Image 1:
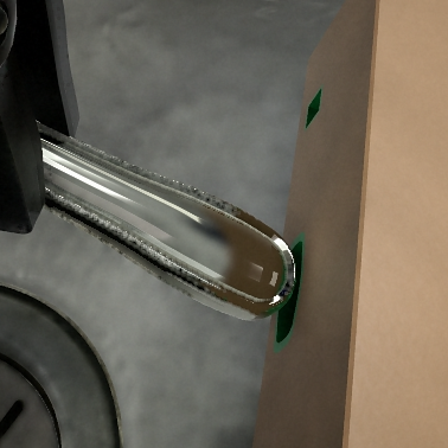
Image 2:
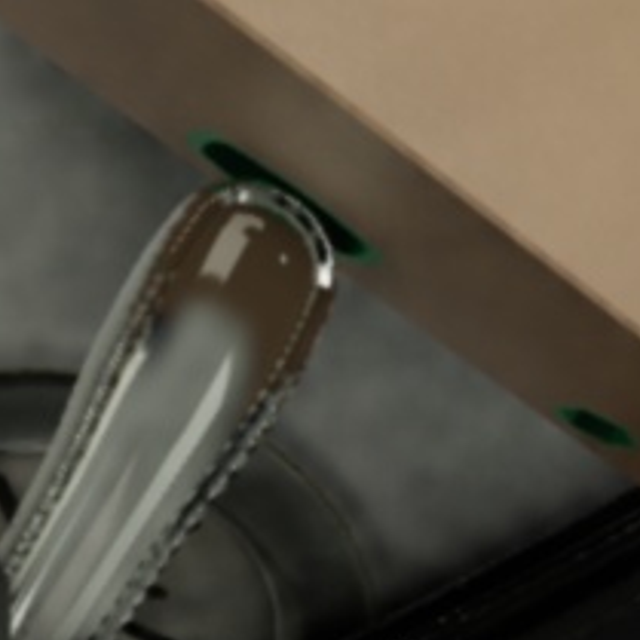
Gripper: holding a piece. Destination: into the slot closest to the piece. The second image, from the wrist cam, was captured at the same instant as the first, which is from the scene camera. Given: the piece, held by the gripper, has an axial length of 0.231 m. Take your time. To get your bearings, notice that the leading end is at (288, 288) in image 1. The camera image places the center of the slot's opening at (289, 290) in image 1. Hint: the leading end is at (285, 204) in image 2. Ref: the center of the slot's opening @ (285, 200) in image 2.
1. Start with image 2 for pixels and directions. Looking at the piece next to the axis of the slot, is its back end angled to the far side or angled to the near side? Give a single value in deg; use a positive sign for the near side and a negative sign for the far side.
13.2
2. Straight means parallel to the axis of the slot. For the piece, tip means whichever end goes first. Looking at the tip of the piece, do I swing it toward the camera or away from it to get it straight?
Toward
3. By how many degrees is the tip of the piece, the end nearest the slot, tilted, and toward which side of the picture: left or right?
1.6° to the left
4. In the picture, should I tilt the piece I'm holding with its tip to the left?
No
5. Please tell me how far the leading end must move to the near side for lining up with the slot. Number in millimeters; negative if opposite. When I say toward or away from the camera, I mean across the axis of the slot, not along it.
-0.6
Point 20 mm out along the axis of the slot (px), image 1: (195, 261)
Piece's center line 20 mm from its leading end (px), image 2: (201, 351)
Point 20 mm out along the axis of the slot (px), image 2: (190, 354)
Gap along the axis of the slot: 0.6 mm
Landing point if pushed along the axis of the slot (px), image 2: (288, 200)
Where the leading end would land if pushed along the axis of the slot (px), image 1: (290, 289)
